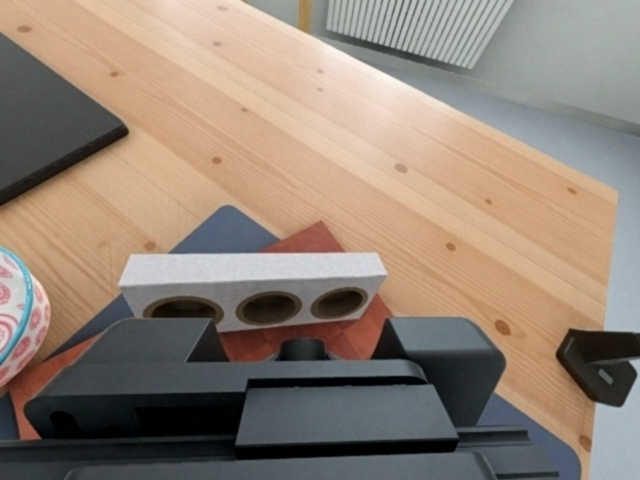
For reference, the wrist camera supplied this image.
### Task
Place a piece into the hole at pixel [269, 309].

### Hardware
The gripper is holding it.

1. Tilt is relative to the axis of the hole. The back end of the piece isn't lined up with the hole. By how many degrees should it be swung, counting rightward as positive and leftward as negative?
+10°
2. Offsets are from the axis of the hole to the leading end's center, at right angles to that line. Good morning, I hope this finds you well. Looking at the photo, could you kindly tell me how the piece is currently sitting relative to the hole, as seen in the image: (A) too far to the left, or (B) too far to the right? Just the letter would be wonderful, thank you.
B
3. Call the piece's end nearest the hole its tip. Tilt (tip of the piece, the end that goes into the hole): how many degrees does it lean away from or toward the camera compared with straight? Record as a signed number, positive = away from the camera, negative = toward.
-6°
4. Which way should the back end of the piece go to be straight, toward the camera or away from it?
Toward the camera, by 6°.
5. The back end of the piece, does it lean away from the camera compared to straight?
Yes
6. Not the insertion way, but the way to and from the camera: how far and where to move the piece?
8.8 mm closer to the camera
